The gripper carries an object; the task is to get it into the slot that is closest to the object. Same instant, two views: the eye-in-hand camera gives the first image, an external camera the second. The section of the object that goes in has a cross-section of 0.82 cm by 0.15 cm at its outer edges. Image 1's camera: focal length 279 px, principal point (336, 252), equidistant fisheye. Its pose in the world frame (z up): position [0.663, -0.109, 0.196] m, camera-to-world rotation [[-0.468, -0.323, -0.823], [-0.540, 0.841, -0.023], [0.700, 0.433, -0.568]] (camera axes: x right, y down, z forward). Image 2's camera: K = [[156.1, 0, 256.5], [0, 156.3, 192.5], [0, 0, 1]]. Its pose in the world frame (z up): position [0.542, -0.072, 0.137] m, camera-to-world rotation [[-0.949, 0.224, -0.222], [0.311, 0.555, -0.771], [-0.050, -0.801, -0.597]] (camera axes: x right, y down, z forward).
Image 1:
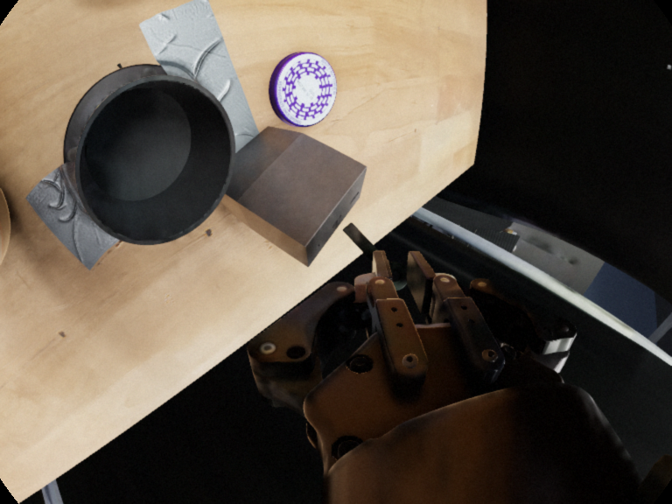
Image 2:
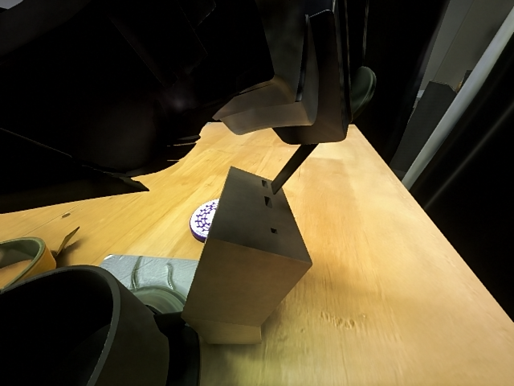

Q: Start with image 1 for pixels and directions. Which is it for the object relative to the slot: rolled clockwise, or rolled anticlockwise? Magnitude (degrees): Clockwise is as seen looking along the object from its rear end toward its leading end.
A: 12° anticlockwise
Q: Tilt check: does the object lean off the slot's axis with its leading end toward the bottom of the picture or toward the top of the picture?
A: Up
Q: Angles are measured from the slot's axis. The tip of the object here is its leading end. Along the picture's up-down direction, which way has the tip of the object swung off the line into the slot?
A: Upward
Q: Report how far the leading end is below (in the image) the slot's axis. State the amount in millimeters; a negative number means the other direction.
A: -0.5
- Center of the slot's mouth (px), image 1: (337, 220)
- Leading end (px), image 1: (346, 225)
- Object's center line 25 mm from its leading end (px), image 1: (373, 253)
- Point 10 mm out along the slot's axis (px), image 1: (350, 228)
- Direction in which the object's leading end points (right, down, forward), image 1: [-0.68, -0.72, 0.11]
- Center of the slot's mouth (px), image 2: (268, 201)
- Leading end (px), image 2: (272, 189)
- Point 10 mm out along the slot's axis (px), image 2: (276, 185)
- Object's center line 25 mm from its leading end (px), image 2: (304, 148)
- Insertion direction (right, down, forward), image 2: [-0.37, 0.82, 0.44]
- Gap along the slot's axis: 7.3 mm
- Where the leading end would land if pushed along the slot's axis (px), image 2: (266, 201)
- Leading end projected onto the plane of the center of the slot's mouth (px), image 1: (337, 220)
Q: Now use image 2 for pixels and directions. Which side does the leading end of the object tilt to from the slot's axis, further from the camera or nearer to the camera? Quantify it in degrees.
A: 10° further
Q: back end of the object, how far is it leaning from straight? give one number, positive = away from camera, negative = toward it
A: -10°
